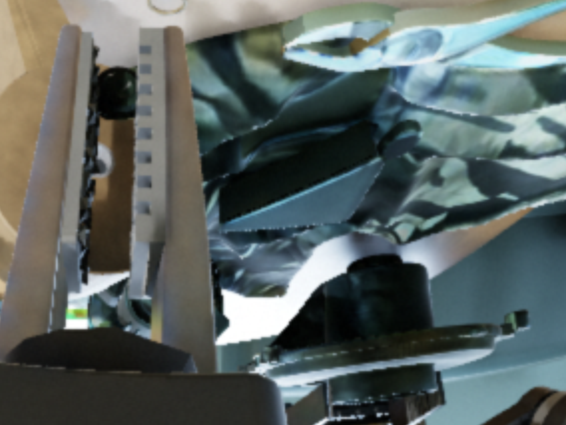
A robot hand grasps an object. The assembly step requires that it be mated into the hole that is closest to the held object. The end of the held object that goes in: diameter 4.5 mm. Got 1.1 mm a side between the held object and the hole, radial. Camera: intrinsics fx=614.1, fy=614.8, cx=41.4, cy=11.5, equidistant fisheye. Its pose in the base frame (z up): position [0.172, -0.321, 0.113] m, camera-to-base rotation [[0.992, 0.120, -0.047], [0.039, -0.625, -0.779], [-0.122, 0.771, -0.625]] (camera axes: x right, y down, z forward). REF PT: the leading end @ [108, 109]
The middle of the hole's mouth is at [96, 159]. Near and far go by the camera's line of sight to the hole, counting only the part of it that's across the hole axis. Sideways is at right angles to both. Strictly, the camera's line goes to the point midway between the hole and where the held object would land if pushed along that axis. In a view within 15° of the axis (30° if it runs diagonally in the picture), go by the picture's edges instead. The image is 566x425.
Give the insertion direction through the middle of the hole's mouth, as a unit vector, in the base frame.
[-0.24, -0.97, 0.00]
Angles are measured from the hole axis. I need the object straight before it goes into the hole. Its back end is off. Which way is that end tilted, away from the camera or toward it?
Toward the camera.
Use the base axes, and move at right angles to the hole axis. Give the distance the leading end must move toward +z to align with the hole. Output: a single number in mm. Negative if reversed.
2.4
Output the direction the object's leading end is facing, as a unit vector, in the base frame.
[-0.12, -0.98, -0.17]
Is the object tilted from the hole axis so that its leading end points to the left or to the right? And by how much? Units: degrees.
0.4° right
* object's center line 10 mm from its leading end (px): [121, 90]
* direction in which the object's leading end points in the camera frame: [-0.14, 0.46, 0.87]
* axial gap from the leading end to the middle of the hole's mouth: 16.9 mm
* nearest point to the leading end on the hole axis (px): [127, 125]
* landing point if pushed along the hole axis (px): [79, 145]
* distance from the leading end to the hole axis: 4.7 mm
